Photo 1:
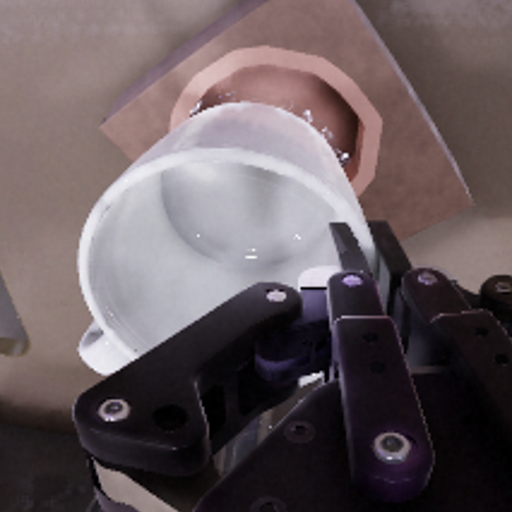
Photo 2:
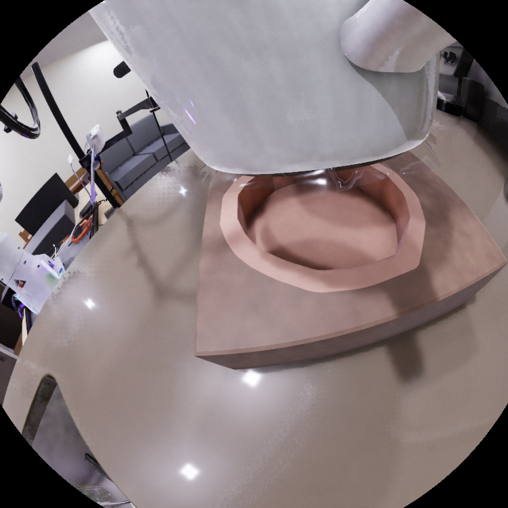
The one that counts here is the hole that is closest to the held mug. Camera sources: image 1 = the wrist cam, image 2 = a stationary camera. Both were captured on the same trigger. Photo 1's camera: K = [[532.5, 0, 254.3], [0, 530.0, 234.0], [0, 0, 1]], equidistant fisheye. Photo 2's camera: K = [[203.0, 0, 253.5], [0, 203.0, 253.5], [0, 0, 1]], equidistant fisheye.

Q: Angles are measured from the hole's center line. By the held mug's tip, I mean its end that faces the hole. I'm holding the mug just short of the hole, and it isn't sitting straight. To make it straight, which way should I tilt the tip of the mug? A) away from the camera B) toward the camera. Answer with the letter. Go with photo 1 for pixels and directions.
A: B

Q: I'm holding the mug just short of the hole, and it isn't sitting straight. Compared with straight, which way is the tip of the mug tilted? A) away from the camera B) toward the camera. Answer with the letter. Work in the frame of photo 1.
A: A

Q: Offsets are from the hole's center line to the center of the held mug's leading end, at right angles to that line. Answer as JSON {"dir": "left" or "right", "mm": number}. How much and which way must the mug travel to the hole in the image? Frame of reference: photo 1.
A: {"dir": "right", "mm": 8.3}
